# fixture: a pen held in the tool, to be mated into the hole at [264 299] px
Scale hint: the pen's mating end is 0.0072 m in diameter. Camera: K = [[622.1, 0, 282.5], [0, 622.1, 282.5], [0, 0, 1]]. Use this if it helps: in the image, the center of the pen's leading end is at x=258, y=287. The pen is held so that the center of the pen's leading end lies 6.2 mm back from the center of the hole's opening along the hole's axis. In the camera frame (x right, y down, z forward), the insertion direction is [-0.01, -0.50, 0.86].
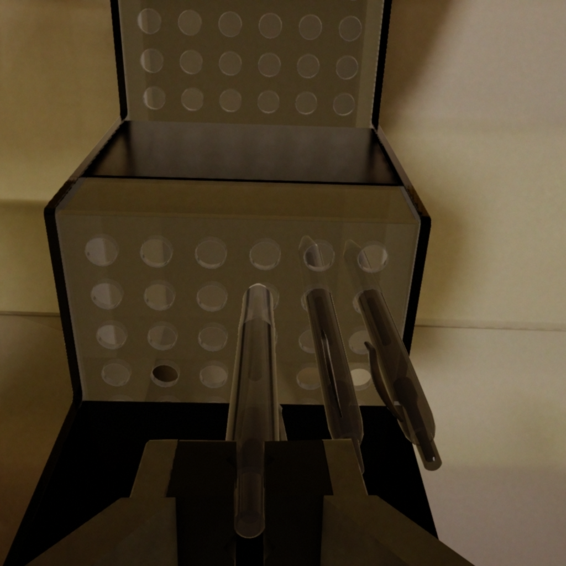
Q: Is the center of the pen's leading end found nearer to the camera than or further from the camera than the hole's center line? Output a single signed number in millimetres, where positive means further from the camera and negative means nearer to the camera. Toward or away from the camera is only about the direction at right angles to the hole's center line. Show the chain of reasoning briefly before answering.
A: Leading end at x=258, y=287, hole at x=264, y=299
Gap along the axis ≈ 6.2 mm
Pushed straight in, it lands at x=258, y=279
Its miss has a component of 20.1 px nearer to the camera
Scale that way ≈ 2.21 px/mm
Offset = 20.1 / 2.21 = 9.1 mm
Answer: -9.1
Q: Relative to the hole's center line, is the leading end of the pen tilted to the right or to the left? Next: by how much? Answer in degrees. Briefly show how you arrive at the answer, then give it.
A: Leading end at x=258, y=287
50 mm back along its center line: x=256, y=330
If it were straight, that would be at x=254, y=370
The difference has a component of 0.7 px to the right
At about 3.31 px/mm, that's 0.7 / 3.31 = 0.2 mm
Its tail end leans asin(0.2 / 50) = 0° that way
Answer: 0°
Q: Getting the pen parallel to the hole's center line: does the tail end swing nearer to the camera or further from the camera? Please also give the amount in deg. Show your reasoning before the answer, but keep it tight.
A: If it were straight, the pen would be seen about 31° from end-on
It's seen about 15° from end-on
Its tail end leans 31 - 15 = 16° nearer to the camera, so its leading end points further from the camera
Answer: further, 16°
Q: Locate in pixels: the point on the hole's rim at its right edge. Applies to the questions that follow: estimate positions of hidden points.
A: x=278, y=300
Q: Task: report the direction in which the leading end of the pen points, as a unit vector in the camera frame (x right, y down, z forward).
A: [-0.03, -0.25, 0.97]
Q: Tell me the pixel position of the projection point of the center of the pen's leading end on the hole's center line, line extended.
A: x=263, y=308
